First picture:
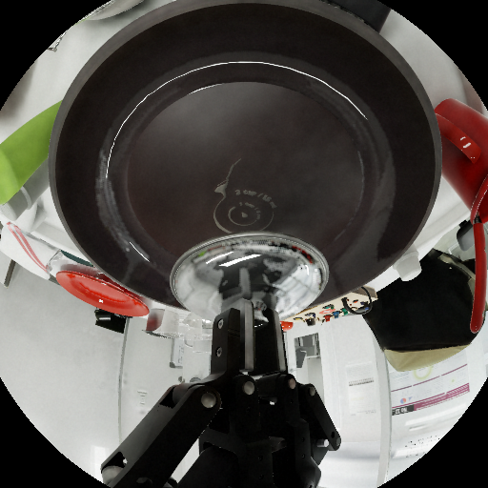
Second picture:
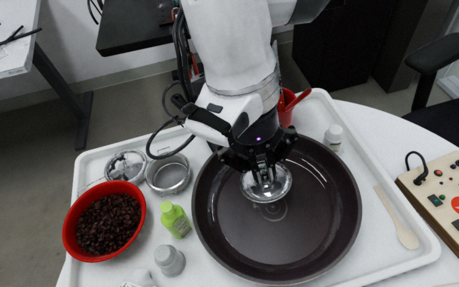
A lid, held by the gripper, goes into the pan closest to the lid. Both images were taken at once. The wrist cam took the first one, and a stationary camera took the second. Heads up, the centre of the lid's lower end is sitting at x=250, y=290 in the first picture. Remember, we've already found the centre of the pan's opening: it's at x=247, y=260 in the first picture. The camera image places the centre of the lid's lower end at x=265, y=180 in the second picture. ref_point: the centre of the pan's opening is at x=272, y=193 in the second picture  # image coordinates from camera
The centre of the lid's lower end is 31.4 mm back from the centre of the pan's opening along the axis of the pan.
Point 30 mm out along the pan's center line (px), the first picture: x=248, y=297
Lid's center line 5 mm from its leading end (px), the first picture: x=251, y=297
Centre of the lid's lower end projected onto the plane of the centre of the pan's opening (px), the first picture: x=249, y=248
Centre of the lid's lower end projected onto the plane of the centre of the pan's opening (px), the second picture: x=265, y=189
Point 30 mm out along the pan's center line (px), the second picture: x=272, y=185
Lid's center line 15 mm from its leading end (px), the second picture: x=264, y=175
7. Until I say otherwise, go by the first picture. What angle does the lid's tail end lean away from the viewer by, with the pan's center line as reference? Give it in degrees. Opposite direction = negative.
-9
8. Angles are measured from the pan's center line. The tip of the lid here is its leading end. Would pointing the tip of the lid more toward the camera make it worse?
No
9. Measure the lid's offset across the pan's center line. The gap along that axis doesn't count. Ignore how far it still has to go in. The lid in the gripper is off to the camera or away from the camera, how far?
To the camera, 15.6 mm.
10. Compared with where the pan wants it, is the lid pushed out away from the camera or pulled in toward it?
Pulled in
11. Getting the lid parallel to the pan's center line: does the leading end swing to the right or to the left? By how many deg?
Right, 2 degrees
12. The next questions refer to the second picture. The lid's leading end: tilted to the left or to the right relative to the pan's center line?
Right
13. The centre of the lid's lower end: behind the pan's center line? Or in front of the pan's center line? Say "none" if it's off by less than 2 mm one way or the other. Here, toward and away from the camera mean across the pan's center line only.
Behind
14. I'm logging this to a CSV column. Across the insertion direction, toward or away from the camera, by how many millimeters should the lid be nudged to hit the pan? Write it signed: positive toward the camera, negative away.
9.2
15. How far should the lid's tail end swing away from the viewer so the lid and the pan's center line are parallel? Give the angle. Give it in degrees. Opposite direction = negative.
-7
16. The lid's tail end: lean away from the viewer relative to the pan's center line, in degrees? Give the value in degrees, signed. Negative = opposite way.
7
